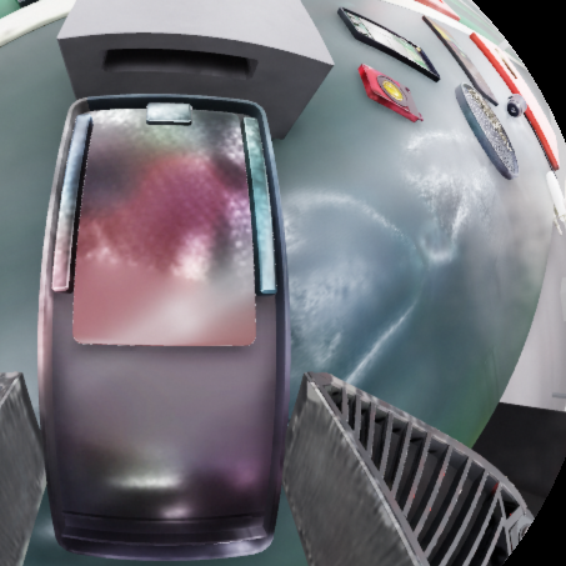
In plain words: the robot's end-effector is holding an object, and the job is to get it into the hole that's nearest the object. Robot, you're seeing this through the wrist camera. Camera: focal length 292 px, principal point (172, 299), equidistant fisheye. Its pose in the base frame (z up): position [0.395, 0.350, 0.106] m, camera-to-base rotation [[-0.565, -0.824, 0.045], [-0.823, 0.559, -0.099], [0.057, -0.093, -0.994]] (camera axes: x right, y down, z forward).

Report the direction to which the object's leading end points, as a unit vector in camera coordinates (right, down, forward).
[0.01, -0.99, 0.12]
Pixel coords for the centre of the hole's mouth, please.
(178, 61)
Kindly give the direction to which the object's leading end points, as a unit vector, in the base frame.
[0.82, -0.57, -0.03]
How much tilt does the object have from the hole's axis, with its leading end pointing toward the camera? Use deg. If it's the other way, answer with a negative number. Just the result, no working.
-1
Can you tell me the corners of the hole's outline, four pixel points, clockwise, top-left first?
(98, 50), (259, 60), (250, 81), (102, 72)
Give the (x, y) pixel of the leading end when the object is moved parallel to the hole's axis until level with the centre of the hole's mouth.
(169, 45)
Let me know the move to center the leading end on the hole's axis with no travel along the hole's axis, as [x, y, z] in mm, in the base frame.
[-1.9, -2.7, -7.2]
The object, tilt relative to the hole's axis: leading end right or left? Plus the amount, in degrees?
0°
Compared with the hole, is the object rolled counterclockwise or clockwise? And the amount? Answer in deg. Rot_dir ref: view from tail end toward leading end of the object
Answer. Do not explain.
counterclockwise, 2°
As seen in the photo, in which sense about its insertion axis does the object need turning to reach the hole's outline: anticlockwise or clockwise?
clockwise
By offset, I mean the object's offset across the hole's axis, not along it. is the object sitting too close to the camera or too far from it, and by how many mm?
too close to the camera, 7.3 mm
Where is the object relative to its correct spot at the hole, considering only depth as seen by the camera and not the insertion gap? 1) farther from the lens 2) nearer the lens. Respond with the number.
2
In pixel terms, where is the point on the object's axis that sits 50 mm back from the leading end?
(163, 290)
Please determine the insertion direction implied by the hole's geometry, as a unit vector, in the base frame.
[0.81, -0.58, 0.00]
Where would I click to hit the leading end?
(167, 103)
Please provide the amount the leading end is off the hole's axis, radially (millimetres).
7.9 mm
